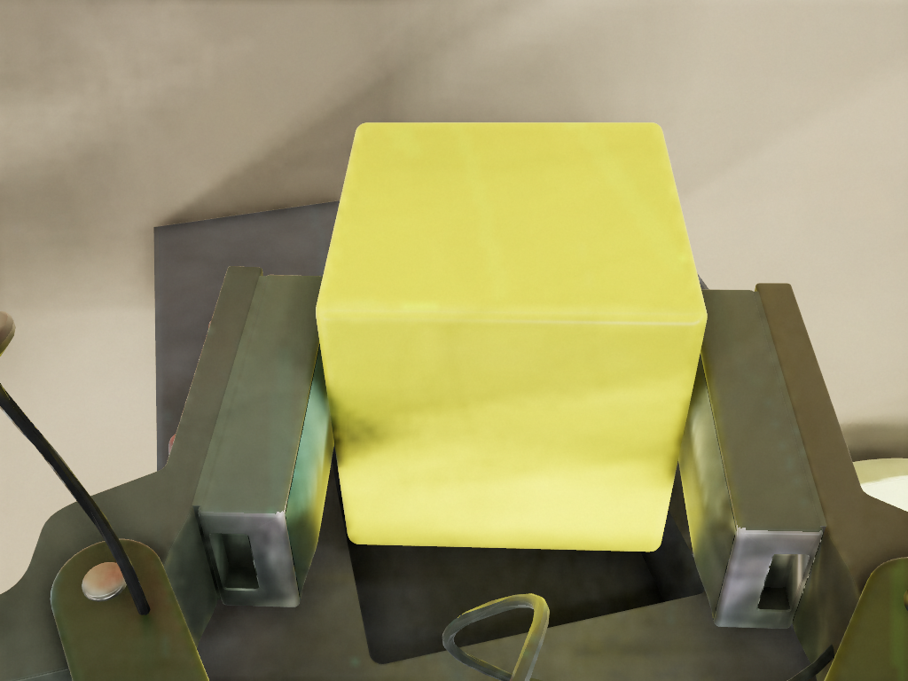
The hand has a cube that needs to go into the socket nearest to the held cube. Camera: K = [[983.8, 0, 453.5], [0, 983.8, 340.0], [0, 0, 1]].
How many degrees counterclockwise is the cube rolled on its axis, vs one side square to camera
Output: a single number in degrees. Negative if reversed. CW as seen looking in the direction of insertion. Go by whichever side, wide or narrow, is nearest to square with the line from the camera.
1.0

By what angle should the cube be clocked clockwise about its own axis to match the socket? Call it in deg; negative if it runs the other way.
-15.7

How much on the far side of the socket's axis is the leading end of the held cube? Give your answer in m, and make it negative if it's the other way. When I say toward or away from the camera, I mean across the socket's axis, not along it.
0.0101

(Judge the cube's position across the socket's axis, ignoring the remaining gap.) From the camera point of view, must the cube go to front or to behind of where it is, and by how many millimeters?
To front, 10.1 mm

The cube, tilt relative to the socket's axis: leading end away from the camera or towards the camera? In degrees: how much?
Away, 1.2 degrees

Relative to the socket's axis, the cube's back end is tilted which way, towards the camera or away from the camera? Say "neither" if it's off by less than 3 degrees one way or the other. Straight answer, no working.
neither

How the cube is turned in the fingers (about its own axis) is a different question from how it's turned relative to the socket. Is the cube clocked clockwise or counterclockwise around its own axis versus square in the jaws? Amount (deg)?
Counterclockwise, 0.5 degrees
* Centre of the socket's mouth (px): [499, 497]
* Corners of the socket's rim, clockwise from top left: [322, 418], [595, 369], [711, 591], [371, 667]
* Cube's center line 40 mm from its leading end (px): [507, 255]
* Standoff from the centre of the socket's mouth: 0.0037 m
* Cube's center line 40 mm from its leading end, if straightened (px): [507, 252]
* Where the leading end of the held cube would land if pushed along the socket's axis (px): [502, 453]
